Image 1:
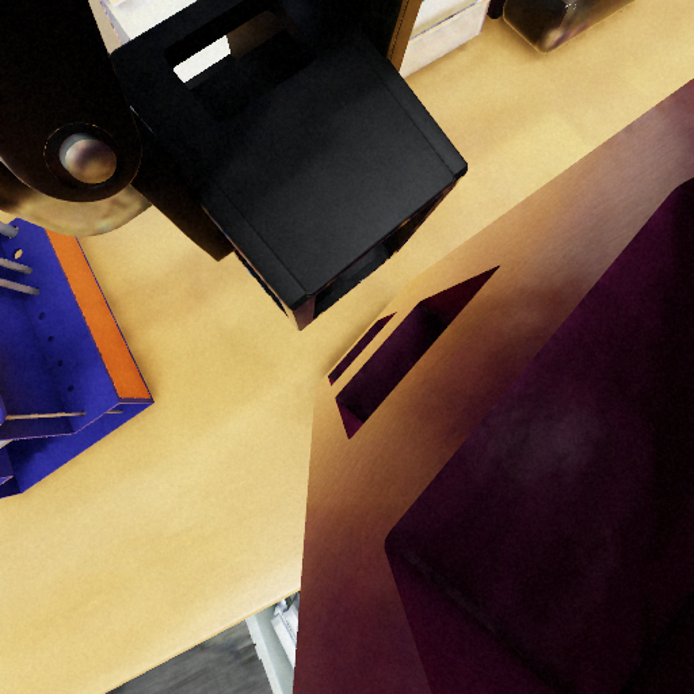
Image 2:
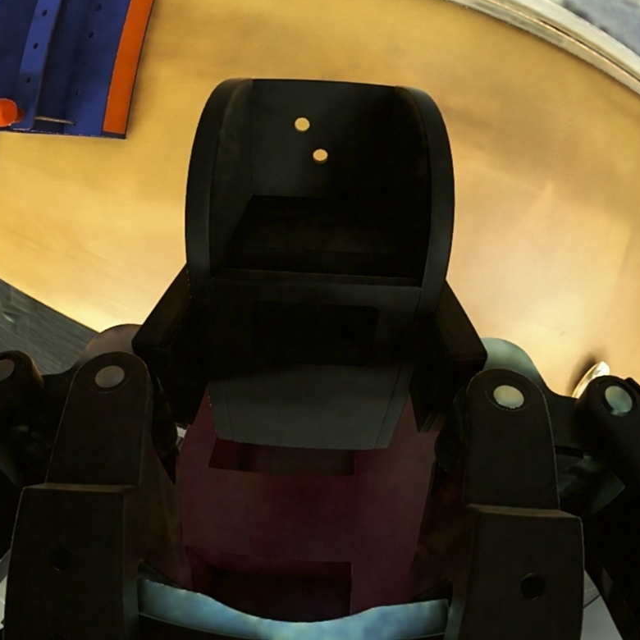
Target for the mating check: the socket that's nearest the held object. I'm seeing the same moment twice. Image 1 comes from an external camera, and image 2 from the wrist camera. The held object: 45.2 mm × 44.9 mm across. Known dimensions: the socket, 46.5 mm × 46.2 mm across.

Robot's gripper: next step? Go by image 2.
Tilt the held object's tail end 8° left, pivoting on its leading end. Roll it 2° clockwise, as seen from its tail end. Move the held object 7.9 mm left and 5.1 mm farther from the camera. Then guide it straight in.
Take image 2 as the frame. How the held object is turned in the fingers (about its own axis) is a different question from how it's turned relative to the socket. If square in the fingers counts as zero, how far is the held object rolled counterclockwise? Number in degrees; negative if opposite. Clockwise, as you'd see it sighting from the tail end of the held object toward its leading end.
+1
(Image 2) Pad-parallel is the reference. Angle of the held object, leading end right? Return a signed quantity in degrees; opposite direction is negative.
-2
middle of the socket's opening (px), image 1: x=395, y=349
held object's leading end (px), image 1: x=363, y=271
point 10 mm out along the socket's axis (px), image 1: x=368, y=324
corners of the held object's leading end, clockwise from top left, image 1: x=291, y=312, x=473, y=166, x=399, y=251, x=299, y=332
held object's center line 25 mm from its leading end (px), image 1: x=301, y=195
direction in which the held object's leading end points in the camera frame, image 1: [0.64, 0.77, 0.06]
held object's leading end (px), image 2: x=306, y=384
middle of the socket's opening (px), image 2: x=287, y=416
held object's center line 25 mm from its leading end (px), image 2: x=311, y=321
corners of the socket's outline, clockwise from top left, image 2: x=237, y=368, x=353, y=367, x=354, y=475, x=207, y=467
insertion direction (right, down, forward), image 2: [0.11, 0.89, 0.45]
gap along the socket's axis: 20.5 mm
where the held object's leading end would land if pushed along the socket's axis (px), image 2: x=312, y=423
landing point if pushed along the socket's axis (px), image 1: x=420, y=324
